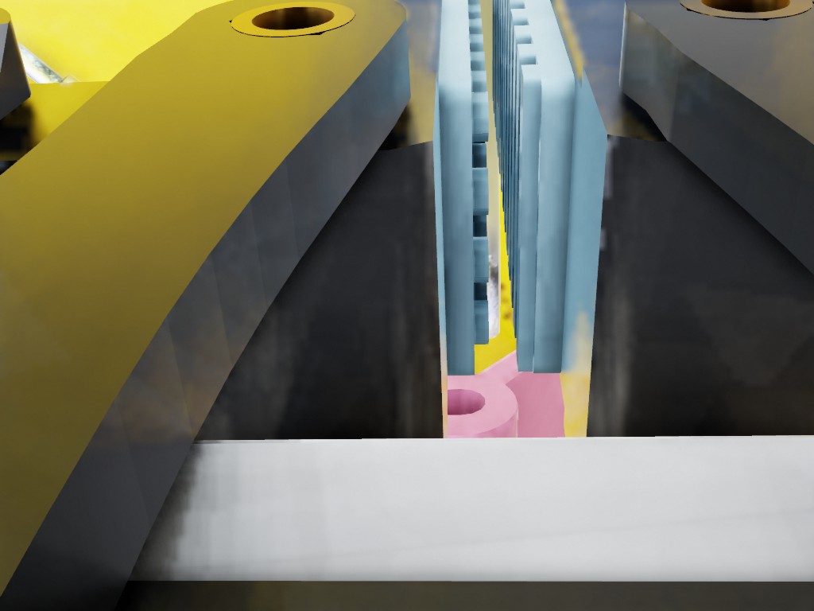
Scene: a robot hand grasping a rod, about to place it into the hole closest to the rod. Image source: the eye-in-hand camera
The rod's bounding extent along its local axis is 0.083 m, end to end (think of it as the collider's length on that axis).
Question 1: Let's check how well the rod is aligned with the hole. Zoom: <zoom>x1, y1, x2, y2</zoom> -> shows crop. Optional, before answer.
<zoom>270, 90, 700, 520</zoom>
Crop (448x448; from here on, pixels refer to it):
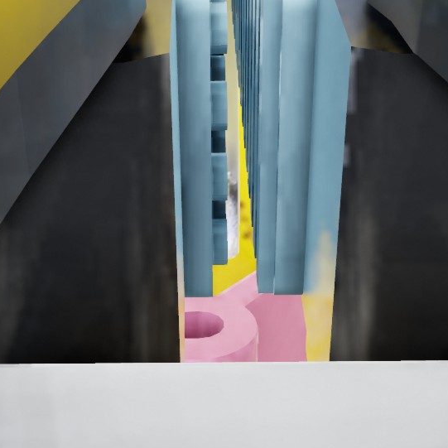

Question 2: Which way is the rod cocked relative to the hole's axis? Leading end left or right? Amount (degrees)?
0 deg

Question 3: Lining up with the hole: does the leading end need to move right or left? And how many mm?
left, 4.8 mm

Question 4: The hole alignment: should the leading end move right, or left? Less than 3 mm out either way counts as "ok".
left

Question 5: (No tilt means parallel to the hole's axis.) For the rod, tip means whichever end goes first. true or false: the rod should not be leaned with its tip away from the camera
true

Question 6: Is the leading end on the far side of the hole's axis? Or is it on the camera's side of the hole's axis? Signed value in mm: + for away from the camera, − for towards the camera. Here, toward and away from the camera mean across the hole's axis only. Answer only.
-3.3

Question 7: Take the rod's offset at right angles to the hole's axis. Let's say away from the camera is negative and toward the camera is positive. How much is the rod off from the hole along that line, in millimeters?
+3.3 mm
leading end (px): [226, 253]
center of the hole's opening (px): [193, 324]
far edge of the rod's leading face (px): [226, 246]
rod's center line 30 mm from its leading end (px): [229, 51]
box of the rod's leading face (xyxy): [214, 246, 238, 260]
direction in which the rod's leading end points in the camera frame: [0.04, 0.84, 0.54]
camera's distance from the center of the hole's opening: 14.6 cm
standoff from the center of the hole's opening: 13.5 mm
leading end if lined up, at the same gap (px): [192, 242]
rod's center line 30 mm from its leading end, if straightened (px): [229, 41]
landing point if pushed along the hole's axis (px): [225, 336]
